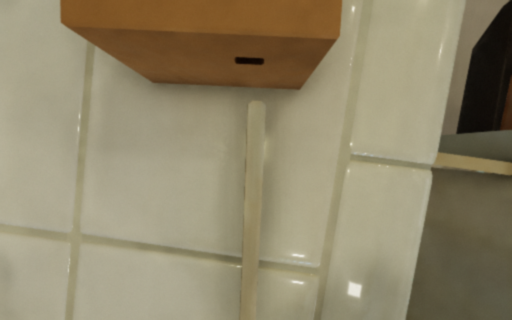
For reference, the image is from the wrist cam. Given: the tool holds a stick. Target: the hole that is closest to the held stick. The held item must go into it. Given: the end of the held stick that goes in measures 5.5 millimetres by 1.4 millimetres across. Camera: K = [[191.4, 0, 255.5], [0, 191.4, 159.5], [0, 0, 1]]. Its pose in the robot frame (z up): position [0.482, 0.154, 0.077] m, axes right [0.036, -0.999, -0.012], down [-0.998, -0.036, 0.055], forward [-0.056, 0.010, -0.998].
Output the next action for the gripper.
Tilt the stick's rear end 5° towards the camera, pivoting on its leading end. Turn it 6° counterclockwise, as seen from its rear end. Shift the stick 2.6 mm left. Then push it straight in.
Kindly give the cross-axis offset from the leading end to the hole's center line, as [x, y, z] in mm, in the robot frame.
[0.0, 2.6, 0.2]
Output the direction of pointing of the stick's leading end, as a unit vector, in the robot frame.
[1.00, -0.02, 0.08]
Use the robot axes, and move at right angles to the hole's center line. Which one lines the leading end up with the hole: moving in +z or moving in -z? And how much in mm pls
+z, 0.2 mm
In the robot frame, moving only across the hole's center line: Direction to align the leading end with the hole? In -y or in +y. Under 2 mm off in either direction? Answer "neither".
+y
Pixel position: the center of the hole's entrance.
(249, 61)
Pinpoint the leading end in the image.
(256, 101)
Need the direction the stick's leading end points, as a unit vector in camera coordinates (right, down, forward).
[0.05, -0.99, -0.14]
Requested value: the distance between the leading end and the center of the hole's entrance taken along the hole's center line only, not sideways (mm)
10.7 mm
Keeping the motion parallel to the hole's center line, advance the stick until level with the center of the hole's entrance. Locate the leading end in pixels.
(258, 61)
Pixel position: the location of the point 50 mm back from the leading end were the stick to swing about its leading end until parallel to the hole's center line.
(249, 274)
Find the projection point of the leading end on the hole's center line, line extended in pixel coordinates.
(247, 100)
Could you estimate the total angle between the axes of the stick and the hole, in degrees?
5°
